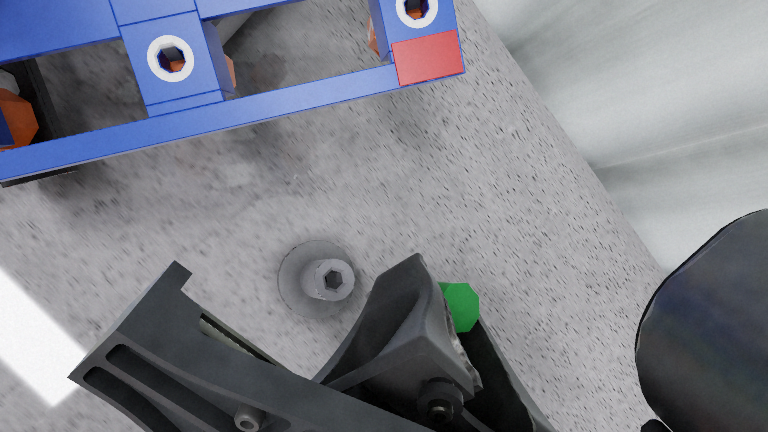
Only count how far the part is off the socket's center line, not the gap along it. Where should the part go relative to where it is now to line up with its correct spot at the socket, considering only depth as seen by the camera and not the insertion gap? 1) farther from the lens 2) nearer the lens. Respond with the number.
2

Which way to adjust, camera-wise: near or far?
Near.

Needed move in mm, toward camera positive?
9.5 mm

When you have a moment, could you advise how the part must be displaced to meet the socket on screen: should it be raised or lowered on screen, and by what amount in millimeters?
Raised, 6.5 mm

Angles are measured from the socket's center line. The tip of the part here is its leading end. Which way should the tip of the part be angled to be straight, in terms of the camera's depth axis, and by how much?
Away from the camera, 4.2°

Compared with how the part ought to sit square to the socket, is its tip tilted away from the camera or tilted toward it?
Toward it

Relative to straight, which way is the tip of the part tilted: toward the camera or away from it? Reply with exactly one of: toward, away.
toward
